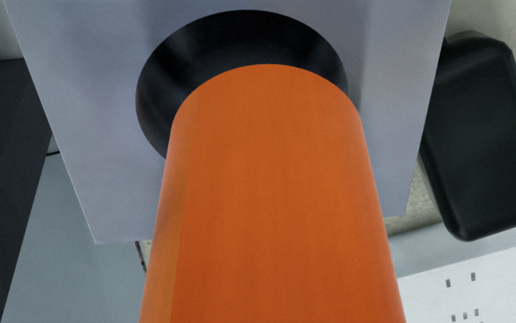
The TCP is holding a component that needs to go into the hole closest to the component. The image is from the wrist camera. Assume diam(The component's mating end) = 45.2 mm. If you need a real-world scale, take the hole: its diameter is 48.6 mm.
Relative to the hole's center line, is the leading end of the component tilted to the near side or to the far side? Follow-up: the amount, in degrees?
0.0°
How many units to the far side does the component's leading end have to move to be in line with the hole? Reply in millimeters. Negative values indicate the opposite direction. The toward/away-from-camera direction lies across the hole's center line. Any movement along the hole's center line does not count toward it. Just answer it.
-8.4
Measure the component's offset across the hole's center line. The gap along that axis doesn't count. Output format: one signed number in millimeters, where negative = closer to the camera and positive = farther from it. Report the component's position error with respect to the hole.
8.4
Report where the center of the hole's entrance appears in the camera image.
(243, 106)
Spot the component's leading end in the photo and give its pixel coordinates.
(266, 143)
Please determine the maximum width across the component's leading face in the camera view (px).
192 px
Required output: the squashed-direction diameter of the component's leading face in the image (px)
145 px
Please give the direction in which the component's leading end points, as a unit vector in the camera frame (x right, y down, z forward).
[-0.01, -0.68, 0.73]
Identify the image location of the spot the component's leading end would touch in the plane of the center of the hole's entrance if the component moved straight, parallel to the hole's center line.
(264, 131)
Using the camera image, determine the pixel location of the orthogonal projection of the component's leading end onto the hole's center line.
(244, 118)
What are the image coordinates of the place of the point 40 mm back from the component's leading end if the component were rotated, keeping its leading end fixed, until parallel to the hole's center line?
(290, 284)
